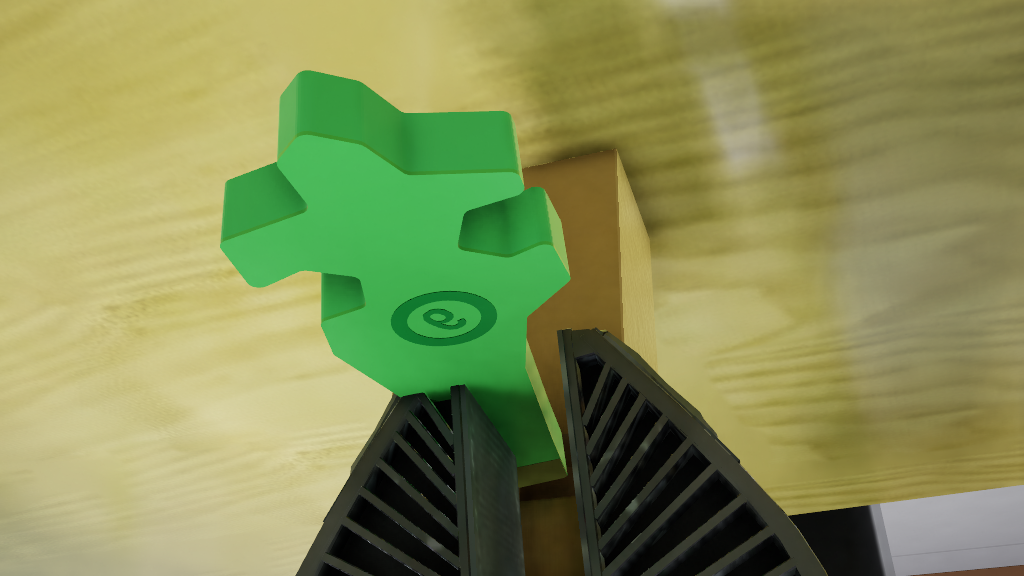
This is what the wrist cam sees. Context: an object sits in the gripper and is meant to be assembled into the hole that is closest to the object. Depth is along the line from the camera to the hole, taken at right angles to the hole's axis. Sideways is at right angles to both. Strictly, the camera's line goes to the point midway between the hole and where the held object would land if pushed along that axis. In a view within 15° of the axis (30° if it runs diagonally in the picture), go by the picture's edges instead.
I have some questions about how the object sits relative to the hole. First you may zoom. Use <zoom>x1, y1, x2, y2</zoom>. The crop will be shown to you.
<zoom>340, 276, 640, 576</zoom>
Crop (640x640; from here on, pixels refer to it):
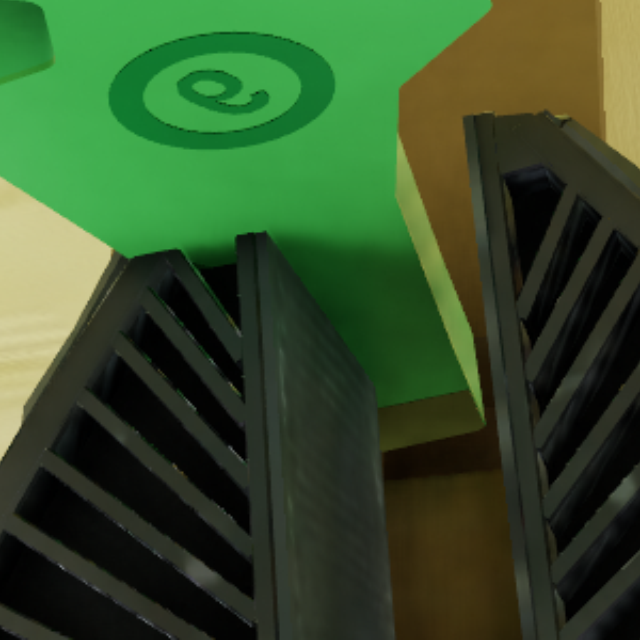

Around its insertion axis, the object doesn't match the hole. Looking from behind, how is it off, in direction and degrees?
Counter-clockwise by 7°

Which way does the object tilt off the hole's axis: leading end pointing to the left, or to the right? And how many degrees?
4 degrees left

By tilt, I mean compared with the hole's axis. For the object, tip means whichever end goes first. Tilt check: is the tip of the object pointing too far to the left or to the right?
left

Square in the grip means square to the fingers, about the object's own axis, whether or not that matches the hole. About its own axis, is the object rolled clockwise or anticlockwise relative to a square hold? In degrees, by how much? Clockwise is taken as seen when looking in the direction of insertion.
2 degrees anticlockwise

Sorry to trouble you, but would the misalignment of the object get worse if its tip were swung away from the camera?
Yes

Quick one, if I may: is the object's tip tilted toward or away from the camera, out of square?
Away
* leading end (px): (393, 406)
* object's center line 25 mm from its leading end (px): (319, 267)
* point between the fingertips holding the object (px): (322, 240)
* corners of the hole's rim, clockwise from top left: (333, 354), (540, 329), (542, 465), (326, 487)
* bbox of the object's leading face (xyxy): [308, 347, 480, 466]
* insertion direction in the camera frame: [0.33, 0.56, 0.76]
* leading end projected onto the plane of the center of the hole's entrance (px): (409, 427)
